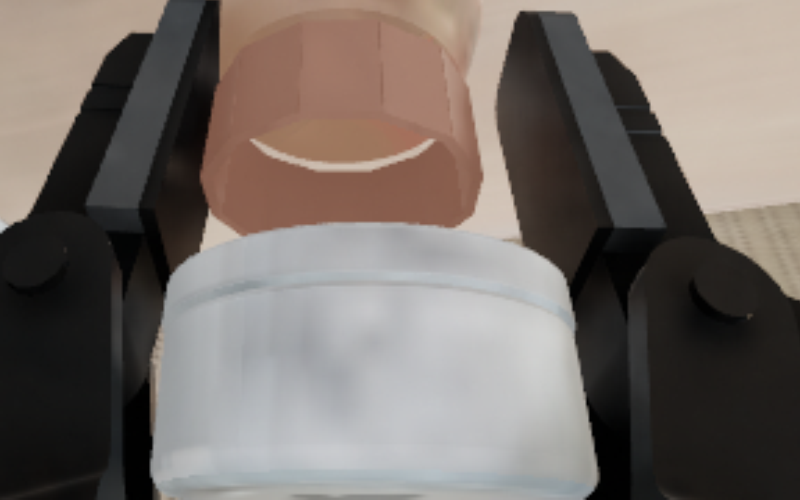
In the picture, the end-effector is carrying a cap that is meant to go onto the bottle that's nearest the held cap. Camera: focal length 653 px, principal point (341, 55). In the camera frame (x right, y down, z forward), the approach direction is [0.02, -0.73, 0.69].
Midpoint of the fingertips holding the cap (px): (368, 76)
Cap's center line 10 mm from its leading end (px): (367, 406)
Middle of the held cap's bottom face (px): (365, 300)
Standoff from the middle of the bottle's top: 14.6 mm
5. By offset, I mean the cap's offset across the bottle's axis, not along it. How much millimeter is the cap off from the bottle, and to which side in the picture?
2.8 mm to the right
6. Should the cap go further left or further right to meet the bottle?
left
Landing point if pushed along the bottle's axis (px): (364, 180)
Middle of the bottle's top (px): (341, 197)
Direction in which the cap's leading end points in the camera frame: [0.01, -0.79, 0.61]
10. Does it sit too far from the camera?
No.
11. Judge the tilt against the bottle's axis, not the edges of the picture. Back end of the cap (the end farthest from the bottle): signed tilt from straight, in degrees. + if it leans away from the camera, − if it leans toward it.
6°
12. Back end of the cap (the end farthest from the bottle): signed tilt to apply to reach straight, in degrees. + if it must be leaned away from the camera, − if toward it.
-6°
